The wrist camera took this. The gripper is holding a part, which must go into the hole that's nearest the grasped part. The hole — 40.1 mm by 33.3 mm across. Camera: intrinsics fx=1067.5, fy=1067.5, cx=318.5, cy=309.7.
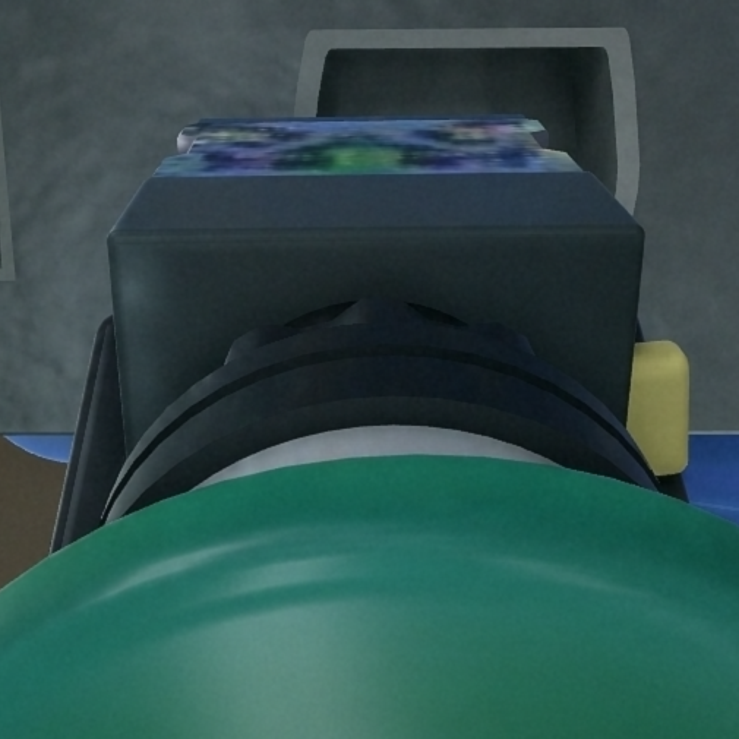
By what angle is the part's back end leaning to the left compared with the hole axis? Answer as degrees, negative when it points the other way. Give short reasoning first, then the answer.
Leading end at (360, 259)
50 mm back along its center line: (381, 556)
If it were straight, that would be at (383, 477)
The difference has a component of 1.0 px to the left
At about 18.95 px/mm, that's 1.0 / 18.95 = 0.1 mm
Its back end leans asin(0.1 / 50) = 0° that way
Answer: 0
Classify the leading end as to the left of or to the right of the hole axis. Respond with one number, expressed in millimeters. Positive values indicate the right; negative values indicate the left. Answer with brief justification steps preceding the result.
Leading end at (360, 259), hole at (462, 178)
Gap along the axis ≈ 37.9 mm
Pushed straight in, it lands at (354, 193)
Its miss has a component of 108.5 px to the left
Scale that way ≈ 7.64 px/mm
Offset = 108.5 / 7.64 = 14.2 mm
Answer: -14.2
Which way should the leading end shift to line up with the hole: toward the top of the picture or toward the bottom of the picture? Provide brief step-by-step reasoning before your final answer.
Leading end at (360, 259), hole at (462, 178)
Gap along the axis ≈ 37.9 mm
Pushed straight in, it lands at (354, 193)
Its miss has a component of 14.8 px toward the bottom of the picture
Scale that way ≈ 7.59 px/mm
Offset = 14.8 / 7.59 = 1.9 mm
Answer: Up
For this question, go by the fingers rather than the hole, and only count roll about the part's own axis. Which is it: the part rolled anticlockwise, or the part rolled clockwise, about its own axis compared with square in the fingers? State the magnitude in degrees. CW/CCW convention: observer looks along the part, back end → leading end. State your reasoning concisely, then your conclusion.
Across its leading end, its midline runs from (182, 261) to (540, 257)
Square in the fingers, that would run from (183, 264) to (540, 254)
So it's rolled about 1° clockwise
Answer: 1° clockwise
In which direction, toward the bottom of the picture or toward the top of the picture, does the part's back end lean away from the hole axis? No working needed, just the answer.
Down
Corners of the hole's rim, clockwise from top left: (307, 49), (626, 46), (608, 301), (310, 302)
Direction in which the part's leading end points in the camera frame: [0.01, -0.36, 0.93]
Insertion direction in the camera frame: [0.01, -0.27, 0.96]
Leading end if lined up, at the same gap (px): (508, 240)
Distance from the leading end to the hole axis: 14.3 mm
